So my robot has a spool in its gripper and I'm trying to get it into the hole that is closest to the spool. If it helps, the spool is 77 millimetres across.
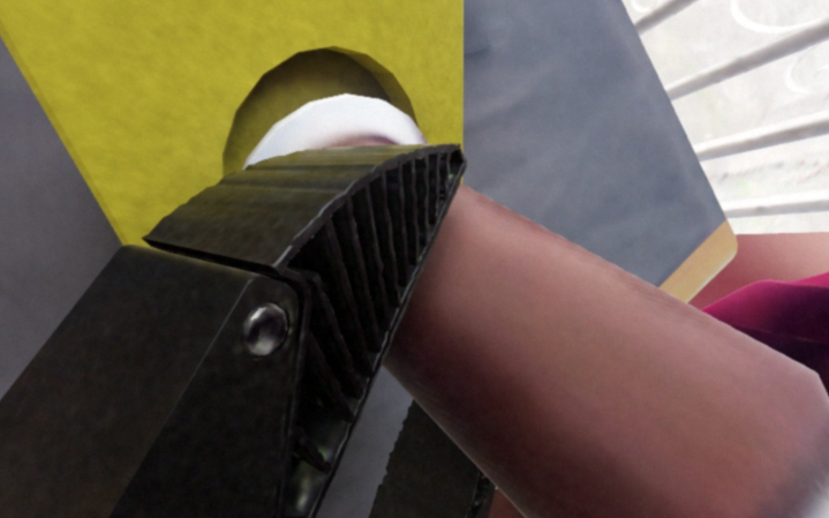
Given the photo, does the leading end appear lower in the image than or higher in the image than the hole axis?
lower
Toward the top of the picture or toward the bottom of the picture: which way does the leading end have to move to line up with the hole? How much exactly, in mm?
up, 10.8 mm
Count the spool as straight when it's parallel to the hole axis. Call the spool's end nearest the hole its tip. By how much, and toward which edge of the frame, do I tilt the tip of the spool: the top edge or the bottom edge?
7° toward the bottom edge
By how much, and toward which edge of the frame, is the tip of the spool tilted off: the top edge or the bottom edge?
7° toward the top edge
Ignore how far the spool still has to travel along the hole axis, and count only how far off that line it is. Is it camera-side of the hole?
No.
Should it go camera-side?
Yes.
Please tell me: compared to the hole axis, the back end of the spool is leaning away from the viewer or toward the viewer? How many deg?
toward, 1 deg
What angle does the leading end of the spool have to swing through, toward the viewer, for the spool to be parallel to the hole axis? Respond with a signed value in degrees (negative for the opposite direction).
1
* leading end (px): (344, 210)
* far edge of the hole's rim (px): (408, 209)
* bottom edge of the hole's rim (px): (294, 277)
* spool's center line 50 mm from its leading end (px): (439, 283)
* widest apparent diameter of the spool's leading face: 222 px
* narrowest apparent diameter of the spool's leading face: 179 px
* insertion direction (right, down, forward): [-0.66, -0.35, 0.67]
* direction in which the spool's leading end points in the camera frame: [-0.59, -0.45, 0.67]
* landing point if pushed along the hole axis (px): (334, 204)
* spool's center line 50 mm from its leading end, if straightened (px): (451, 265)
